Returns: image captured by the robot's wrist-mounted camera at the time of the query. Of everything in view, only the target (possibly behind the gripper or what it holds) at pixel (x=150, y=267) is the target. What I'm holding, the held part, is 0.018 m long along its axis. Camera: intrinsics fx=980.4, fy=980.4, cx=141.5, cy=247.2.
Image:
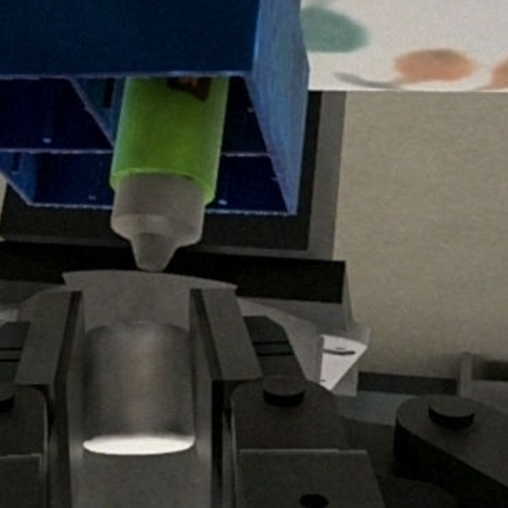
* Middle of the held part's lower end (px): (136, 335)
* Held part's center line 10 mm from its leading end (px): (137, 395)
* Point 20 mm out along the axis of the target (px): (133, 387)
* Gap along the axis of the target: 11 mm
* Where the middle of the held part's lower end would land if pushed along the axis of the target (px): (145, 273)
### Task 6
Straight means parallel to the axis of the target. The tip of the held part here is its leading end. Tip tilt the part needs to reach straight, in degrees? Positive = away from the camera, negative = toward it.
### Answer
-2°
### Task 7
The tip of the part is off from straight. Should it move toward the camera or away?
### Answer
toward
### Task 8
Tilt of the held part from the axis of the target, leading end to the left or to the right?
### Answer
Left
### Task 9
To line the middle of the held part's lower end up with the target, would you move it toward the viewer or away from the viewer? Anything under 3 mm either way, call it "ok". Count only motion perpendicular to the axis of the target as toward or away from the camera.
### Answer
Toward
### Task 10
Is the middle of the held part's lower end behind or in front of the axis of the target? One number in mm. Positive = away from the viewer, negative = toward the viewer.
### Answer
+4
